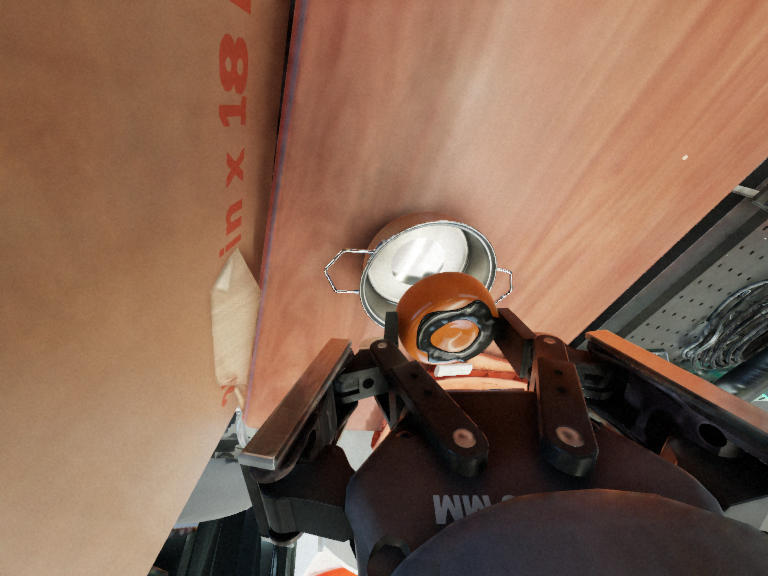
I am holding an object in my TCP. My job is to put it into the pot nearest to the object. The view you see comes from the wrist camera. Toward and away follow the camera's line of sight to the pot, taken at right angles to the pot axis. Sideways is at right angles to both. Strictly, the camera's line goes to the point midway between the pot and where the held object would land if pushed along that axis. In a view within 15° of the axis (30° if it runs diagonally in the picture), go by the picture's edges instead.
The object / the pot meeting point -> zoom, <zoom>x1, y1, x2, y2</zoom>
<zoom>280, 140, 550, 410</zoom>
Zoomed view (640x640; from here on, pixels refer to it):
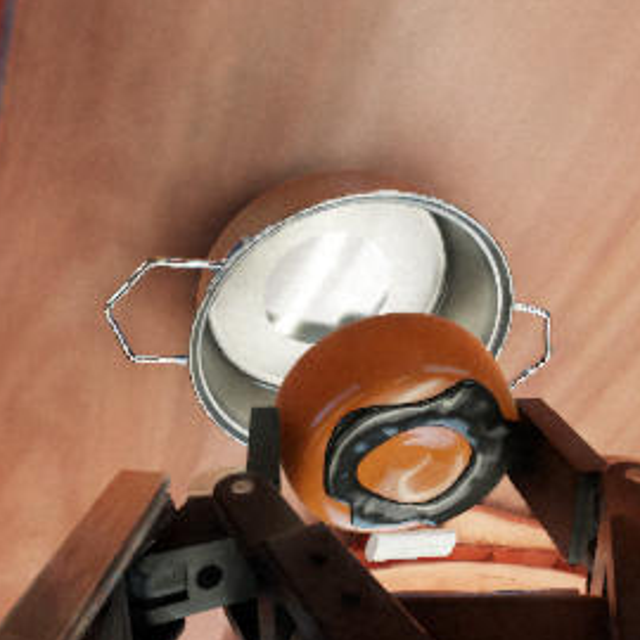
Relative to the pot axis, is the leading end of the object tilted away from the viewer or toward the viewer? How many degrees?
Away, 1°
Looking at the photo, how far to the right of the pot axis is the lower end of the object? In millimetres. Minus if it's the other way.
0.4
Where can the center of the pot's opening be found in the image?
(353, 347)
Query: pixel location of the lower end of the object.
(377, 397)
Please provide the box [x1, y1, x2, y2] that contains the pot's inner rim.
[192, 196, 508, 458]
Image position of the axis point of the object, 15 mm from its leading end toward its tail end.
(395, 436)
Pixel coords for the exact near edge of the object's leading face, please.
(342, 322)
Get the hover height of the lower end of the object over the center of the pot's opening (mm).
22.6 mm
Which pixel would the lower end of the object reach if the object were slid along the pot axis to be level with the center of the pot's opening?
(354, 347)
